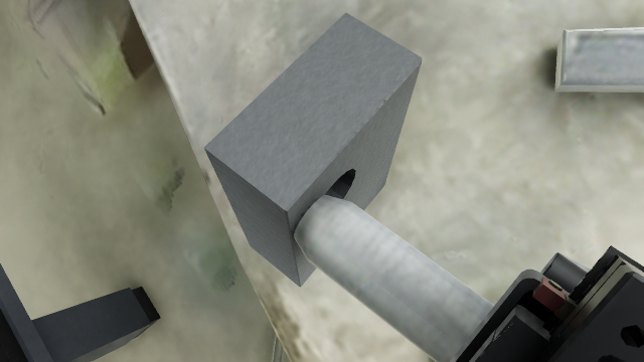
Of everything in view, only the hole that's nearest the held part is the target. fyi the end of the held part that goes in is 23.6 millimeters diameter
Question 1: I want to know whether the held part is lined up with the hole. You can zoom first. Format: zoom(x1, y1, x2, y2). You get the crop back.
zoom(240, 32, 570, 362)
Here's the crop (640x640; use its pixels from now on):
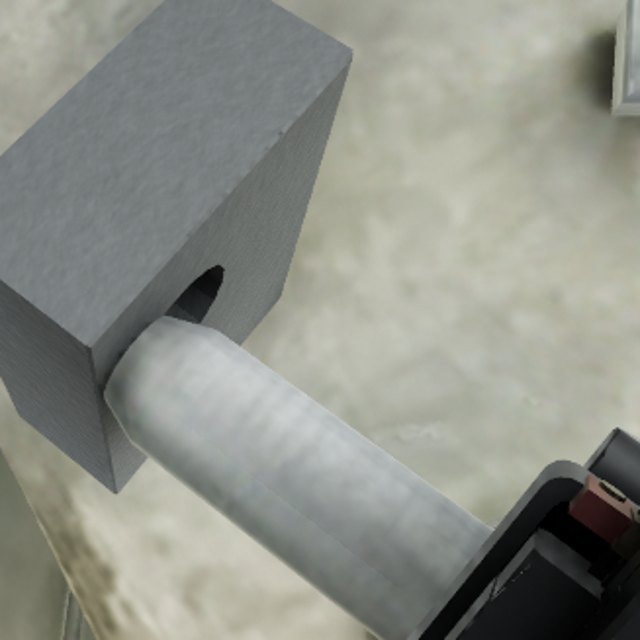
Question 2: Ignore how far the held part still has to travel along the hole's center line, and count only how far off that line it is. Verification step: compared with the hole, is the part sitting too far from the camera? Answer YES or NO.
NO
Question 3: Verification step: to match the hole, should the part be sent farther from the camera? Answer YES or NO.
YES
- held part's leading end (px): (137, 358)
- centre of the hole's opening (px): (177, 328)
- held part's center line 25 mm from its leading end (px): (255, 447)
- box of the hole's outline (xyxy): [128, 264, 223, 389]
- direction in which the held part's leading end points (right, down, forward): [-0.78, -0.57, 0.27]
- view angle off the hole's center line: 77.0°
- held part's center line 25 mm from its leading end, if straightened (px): (255, 447)
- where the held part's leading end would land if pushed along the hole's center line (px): (132, 353)
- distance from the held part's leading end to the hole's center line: 18.1 mm
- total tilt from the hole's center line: 0.3°
